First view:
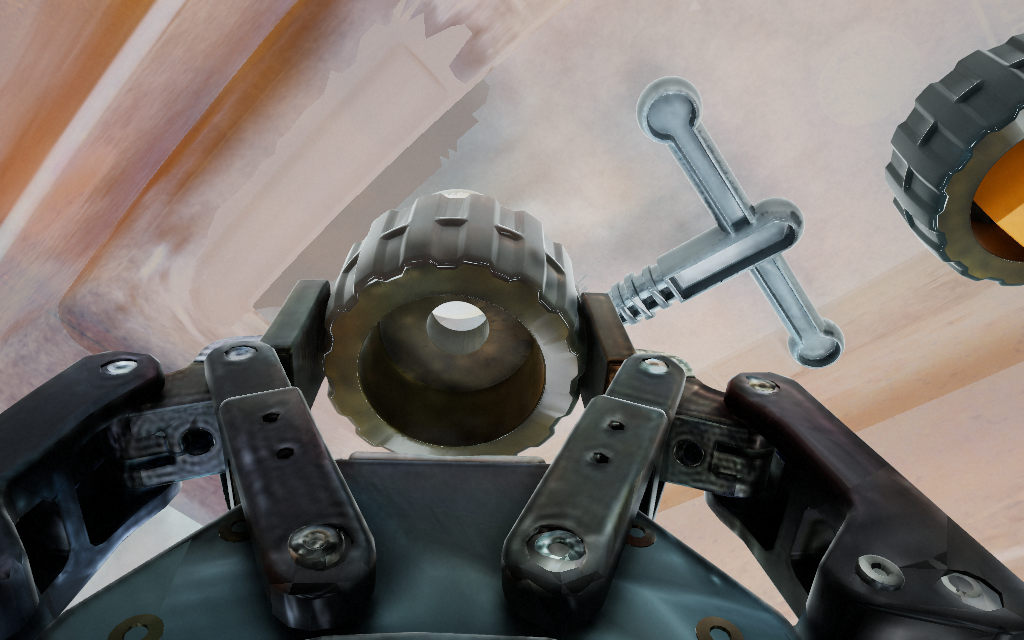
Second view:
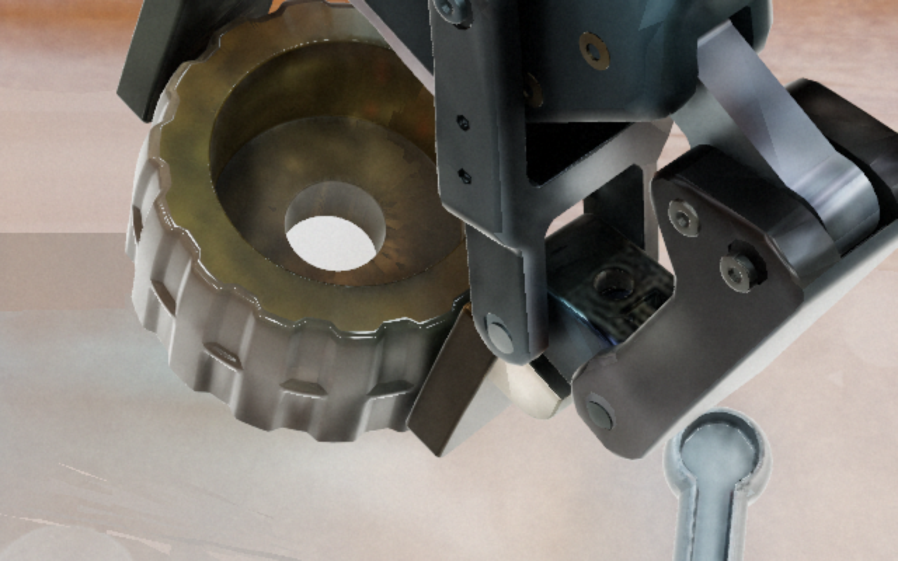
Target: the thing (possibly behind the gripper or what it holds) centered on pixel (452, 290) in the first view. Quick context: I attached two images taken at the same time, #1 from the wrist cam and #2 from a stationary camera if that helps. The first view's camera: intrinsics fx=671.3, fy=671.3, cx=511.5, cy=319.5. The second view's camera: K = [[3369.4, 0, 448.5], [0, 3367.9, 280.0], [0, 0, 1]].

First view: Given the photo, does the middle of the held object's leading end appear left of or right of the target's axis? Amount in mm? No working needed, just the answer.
right, 2.6 mm
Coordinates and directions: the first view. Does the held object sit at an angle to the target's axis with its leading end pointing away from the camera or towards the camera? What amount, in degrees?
away, 6 degrees
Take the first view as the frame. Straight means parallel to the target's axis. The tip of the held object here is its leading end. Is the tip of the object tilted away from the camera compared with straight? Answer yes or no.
yes
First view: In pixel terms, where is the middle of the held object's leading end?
[460, 303]
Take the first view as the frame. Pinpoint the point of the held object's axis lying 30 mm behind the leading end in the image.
[452, 372]
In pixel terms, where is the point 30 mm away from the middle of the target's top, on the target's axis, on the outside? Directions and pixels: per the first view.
[440, 365]
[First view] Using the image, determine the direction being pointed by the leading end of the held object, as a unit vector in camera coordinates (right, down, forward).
[0.00, -0.52, 0.85]
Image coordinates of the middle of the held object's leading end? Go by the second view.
[327, 262]
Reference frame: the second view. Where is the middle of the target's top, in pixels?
[316, 266]
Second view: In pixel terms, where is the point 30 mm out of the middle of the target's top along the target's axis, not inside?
[317, 180]
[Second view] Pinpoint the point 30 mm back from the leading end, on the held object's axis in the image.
[348, 166]
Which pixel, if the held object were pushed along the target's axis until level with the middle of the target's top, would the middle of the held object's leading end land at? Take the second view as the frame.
[326, 278]
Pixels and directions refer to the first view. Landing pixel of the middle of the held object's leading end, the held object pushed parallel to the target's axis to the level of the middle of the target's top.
[462, 291]
